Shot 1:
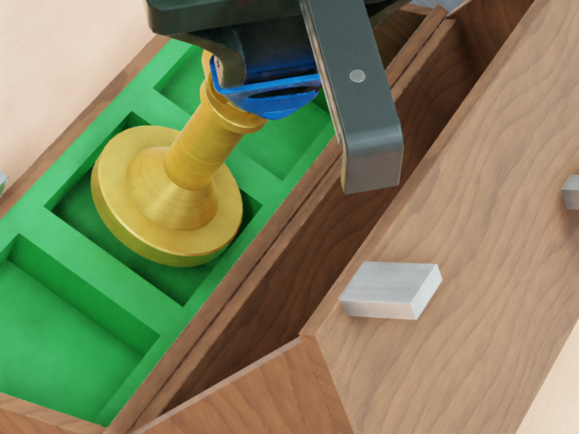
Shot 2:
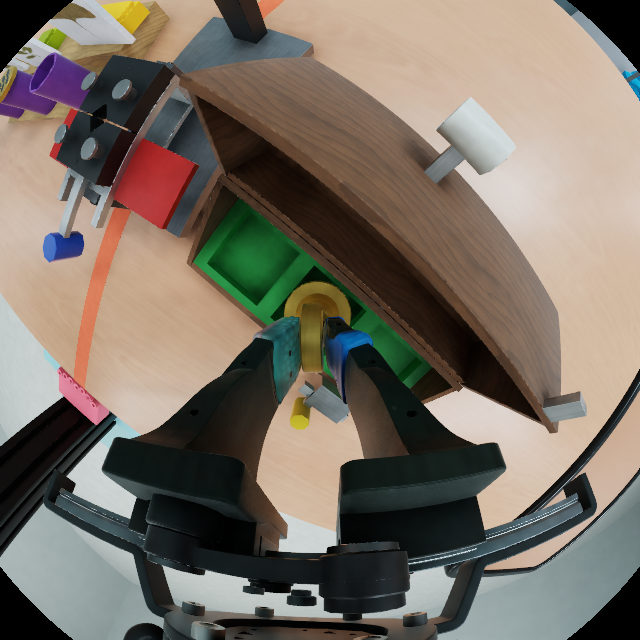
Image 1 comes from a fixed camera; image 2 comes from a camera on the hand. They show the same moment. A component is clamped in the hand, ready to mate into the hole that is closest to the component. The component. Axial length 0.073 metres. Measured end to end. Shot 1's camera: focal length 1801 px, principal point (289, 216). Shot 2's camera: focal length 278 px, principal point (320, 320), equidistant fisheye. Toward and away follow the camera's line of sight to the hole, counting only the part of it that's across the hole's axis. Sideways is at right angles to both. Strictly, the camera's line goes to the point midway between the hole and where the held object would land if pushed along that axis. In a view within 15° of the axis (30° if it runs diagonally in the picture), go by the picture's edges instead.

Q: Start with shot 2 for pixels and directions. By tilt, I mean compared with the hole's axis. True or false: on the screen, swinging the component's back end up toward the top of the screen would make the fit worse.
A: True
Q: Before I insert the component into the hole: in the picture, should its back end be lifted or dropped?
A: Dropped
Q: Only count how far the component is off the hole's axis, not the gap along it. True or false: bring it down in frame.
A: True
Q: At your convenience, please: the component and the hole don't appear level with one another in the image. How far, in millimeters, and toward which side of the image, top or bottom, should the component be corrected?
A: Toward the bottom, 1.2 mm
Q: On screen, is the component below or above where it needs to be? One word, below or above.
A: above
